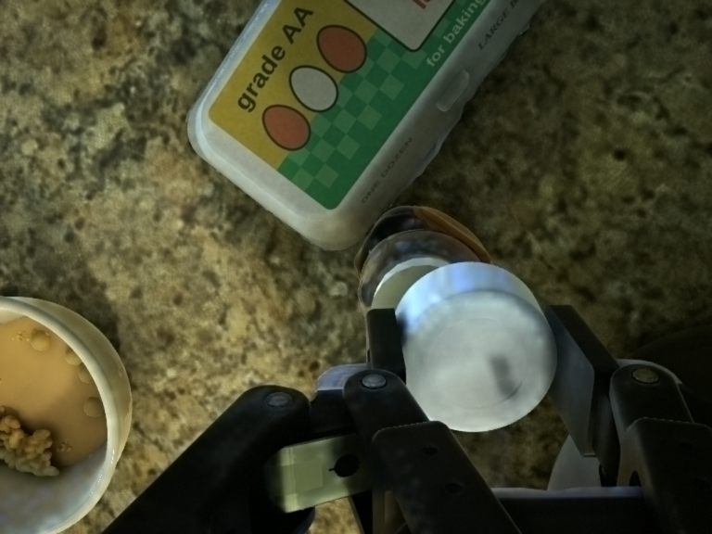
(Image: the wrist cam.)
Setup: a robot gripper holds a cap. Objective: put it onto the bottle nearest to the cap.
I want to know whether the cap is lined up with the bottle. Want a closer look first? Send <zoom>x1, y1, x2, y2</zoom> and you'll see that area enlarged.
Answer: <zoom>290, 170, 620, 500</zoom>
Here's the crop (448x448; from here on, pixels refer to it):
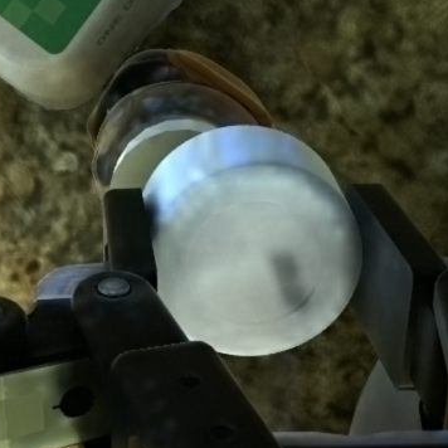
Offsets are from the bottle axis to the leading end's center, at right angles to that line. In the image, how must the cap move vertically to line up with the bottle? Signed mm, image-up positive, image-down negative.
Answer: -4 mm
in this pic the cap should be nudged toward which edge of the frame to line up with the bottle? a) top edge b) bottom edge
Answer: b
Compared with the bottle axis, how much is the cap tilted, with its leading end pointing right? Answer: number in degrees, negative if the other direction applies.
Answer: -5
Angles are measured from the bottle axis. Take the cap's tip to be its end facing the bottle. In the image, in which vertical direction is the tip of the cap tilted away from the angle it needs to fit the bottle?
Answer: Up
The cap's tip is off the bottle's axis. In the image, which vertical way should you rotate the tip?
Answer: Down
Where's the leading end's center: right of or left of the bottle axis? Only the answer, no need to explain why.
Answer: Right
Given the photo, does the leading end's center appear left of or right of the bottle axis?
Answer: Right
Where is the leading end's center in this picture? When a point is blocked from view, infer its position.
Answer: (239, 221)
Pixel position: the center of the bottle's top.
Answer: (181, 203)
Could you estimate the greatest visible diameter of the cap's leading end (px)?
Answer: 206 px
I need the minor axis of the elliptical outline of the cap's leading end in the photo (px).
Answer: 185 px
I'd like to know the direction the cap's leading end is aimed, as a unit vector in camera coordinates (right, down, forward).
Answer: [0.02, -0.32, 0.95]
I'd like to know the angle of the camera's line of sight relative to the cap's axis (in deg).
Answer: 26°
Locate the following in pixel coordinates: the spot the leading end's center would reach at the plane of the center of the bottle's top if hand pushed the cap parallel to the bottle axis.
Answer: (231, 189)
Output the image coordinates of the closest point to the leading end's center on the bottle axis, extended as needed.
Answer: (181, 238)
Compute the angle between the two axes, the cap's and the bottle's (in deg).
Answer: 10°
